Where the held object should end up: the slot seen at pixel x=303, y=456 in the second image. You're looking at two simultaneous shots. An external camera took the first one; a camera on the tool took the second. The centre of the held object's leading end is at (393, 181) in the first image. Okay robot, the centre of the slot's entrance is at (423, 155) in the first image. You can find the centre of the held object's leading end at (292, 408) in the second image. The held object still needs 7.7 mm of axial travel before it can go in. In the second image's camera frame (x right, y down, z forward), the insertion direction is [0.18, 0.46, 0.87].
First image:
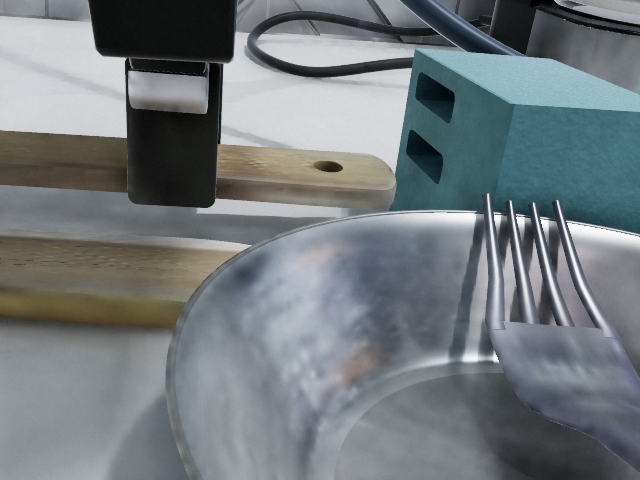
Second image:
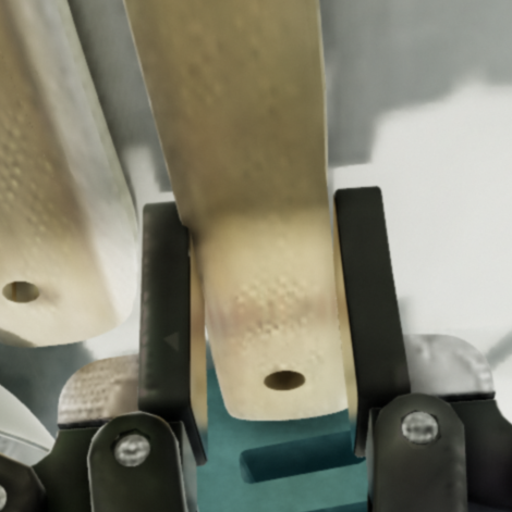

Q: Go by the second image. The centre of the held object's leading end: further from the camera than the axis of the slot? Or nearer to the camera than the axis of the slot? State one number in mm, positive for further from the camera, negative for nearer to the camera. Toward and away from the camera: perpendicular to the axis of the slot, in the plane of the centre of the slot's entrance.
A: 8

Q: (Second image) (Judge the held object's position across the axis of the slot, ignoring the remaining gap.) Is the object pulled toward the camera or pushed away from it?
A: pushed

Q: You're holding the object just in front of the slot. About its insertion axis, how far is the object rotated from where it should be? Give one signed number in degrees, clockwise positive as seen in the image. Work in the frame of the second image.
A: +4°

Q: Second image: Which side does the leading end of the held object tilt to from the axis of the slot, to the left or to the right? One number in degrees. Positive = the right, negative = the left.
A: -5

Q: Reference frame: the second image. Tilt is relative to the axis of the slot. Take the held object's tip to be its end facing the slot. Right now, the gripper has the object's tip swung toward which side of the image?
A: Left
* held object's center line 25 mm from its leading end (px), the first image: (305, 176)
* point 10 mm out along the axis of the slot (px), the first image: (389, 153)
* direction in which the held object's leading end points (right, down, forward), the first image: [0.99, 0.04, 0.16]
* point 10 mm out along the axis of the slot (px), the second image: (295, 437)
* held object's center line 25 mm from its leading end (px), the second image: (283, 350)
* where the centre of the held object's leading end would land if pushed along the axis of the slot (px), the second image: (297, 423)
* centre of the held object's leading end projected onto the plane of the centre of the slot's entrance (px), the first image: (418, 182)

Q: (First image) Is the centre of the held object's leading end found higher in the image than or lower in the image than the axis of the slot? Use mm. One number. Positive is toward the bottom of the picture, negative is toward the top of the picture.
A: 8

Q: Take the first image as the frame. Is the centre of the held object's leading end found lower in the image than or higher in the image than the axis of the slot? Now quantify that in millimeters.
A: lower, 8 mm

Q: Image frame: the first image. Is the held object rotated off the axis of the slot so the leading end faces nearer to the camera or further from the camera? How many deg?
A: nearer, 5 degrees

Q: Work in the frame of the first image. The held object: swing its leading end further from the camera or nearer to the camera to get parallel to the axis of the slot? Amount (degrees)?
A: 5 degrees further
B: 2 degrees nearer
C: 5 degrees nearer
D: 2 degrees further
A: A
